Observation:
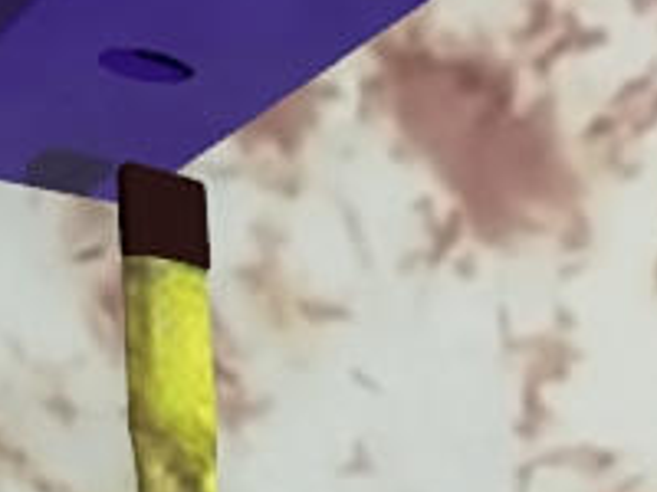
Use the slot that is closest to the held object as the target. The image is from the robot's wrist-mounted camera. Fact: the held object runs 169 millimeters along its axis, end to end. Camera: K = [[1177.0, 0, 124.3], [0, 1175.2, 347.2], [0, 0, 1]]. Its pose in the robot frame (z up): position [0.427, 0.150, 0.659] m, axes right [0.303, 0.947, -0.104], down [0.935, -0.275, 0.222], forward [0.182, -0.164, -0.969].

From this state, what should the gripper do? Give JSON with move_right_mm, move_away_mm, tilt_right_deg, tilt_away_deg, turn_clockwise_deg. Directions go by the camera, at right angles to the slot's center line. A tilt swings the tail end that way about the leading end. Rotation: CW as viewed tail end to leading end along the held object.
{"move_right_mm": -0.2, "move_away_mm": -1.6, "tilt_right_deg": 4, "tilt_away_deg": 1, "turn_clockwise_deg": 0}
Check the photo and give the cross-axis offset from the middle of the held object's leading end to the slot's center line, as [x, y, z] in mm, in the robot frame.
[-0.8, 0.1, 1.4]
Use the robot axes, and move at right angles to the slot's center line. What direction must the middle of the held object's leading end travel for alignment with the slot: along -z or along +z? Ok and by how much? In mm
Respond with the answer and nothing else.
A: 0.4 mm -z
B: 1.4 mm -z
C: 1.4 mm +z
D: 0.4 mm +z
C
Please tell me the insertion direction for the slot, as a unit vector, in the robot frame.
[-0.87, 0.12, -0.48]
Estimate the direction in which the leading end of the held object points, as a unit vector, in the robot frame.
[-0.84, 0.18, -0.50]
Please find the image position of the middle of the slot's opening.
[146, 66]
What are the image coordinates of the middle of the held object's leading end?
[161, 173]
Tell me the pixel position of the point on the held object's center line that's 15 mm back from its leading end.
[168, 317]
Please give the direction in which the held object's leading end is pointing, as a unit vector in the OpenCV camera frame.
[-0.04, -0.95, 0.31]
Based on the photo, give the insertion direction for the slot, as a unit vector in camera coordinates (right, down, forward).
[-0.10, -0.95, 0.29]
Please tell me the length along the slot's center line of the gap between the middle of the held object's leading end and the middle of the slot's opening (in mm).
11.0
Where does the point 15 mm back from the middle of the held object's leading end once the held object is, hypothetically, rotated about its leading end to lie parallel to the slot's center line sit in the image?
[178, 317]
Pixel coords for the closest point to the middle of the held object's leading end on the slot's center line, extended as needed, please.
[158, 166]
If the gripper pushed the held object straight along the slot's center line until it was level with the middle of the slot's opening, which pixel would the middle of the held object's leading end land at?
[149, 74]
